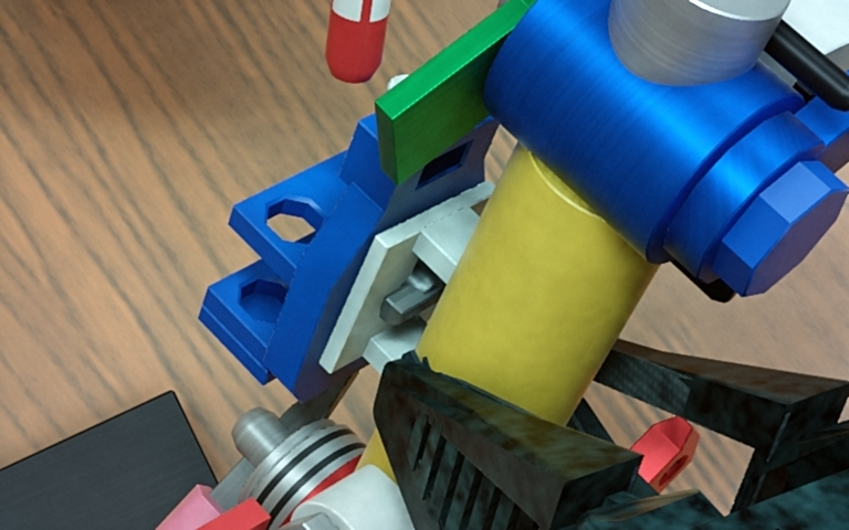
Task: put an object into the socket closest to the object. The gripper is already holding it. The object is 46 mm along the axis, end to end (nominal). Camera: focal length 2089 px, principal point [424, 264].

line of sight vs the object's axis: 59 degrees

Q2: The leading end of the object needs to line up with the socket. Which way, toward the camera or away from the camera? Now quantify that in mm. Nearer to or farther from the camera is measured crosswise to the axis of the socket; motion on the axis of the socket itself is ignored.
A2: 0 mm
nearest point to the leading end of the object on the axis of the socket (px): [350, 73]
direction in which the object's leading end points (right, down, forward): [-0.14, 0.80, 0.59]
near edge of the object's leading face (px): [345, 85]
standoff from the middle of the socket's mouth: 34 mm
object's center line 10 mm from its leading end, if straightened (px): [368, 26]

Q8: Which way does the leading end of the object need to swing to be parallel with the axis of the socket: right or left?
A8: left

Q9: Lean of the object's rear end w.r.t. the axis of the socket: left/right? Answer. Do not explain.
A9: left
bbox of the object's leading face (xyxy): [326, 60, 375, 86]
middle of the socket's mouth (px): [296, 219]

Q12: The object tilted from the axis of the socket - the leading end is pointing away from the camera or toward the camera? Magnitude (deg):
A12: 8 degrees toward
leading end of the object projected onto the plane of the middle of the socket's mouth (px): [296, 219]
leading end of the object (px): [351, 73]
